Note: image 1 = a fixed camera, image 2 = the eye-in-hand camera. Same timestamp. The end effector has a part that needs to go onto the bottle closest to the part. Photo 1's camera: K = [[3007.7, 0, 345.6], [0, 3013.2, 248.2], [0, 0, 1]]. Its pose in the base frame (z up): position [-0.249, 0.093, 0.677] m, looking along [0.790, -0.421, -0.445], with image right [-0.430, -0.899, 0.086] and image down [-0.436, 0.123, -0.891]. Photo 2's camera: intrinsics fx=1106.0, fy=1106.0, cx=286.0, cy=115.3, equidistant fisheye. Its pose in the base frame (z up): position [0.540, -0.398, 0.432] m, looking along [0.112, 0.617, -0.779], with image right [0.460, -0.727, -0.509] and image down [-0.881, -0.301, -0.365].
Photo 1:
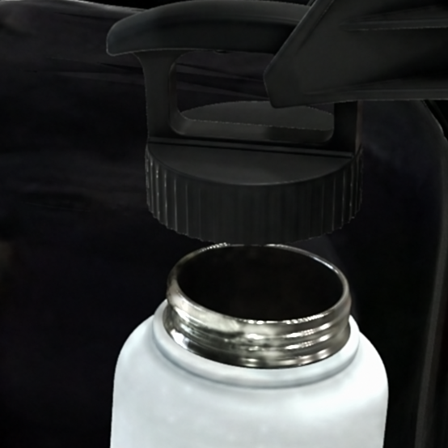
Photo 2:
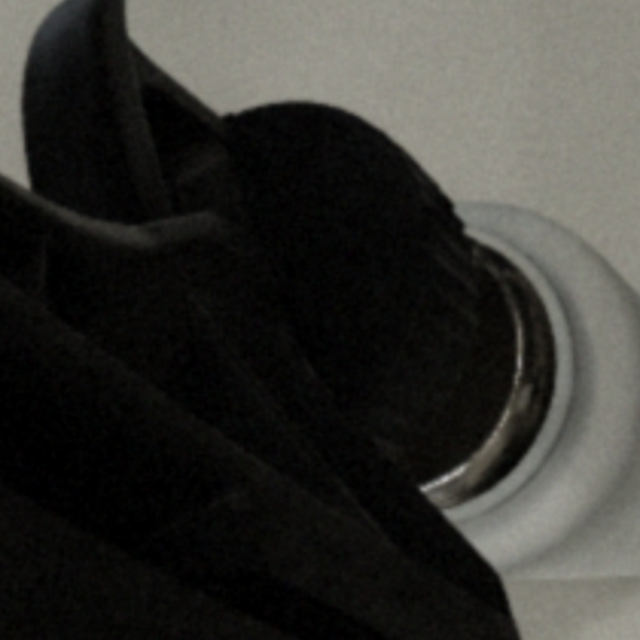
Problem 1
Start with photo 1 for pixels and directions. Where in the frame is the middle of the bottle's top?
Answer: (260, 280)
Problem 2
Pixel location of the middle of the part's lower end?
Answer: (254, 201)
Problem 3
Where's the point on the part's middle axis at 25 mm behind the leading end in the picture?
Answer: (254, 129)
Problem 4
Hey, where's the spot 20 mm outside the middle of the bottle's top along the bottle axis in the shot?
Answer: (264, 225)
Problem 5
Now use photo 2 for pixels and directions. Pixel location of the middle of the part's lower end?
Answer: (307, 316)
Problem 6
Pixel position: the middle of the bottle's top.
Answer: (389, 357)
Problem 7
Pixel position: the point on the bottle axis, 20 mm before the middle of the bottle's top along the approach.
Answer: (344, 338)
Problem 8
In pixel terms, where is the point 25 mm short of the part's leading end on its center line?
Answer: (232, 272)
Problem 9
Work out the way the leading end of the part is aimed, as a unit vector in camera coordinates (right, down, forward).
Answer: [0.52, 0.43, 0.74]
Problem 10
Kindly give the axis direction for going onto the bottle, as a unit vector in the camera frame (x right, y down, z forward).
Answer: [0.51, 0.37, 0.78]
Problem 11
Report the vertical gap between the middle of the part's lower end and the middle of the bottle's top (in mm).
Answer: 29 mm
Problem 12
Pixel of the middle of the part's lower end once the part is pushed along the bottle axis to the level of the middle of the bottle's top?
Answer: (376, 346)
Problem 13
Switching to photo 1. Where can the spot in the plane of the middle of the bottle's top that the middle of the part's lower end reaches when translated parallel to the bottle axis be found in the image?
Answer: (248, 281)
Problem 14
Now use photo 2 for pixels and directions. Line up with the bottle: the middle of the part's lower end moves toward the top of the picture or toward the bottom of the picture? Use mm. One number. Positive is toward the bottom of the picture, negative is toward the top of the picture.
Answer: 1
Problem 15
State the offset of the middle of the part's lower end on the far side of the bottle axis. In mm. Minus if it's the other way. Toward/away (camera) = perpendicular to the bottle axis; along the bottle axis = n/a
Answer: 4
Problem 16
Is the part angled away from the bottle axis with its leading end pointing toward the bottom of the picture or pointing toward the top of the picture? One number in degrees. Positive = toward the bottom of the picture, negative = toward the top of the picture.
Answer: 4
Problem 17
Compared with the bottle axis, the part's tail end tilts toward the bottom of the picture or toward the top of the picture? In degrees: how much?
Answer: Up, 4°
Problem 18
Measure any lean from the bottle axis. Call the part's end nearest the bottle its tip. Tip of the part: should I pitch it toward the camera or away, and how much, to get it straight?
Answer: Away, 3°
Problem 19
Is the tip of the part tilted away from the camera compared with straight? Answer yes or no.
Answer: no
